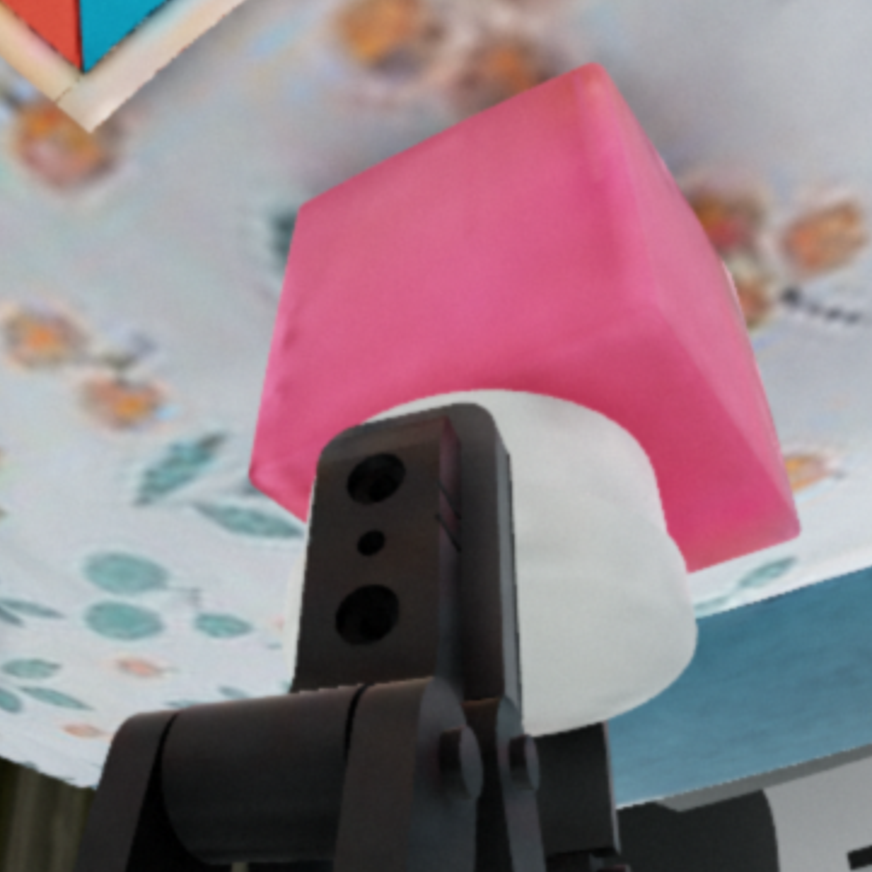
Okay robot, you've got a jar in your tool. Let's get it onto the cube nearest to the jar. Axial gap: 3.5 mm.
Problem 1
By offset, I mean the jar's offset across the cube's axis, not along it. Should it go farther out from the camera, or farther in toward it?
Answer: Farther out from the camera, 11.2 mm.
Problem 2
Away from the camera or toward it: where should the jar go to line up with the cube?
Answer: Away from it
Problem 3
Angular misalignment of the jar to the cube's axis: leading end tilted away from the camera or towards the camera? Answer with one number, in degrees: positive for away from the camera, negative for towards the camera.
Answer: +2
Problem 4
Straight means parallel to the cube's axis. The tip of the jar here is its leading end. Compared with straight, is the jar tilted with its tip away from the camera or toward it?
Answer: It's tilted with its tip away from the camera.
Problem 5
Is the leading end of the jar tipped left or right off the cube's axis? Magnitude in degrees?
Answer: 0°
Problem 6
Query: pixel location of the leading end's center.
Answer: [484, 496]
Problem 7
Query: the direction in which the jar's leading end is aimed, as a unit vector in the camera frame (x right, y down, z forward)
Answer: [-0.07, -0.79, 0.61]
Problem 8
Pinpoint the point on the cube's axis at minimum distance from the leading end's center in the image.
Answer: [548, 531]
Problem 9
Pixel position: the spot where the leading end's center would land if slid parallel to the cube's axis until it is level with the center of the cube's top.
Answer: [483, 478]
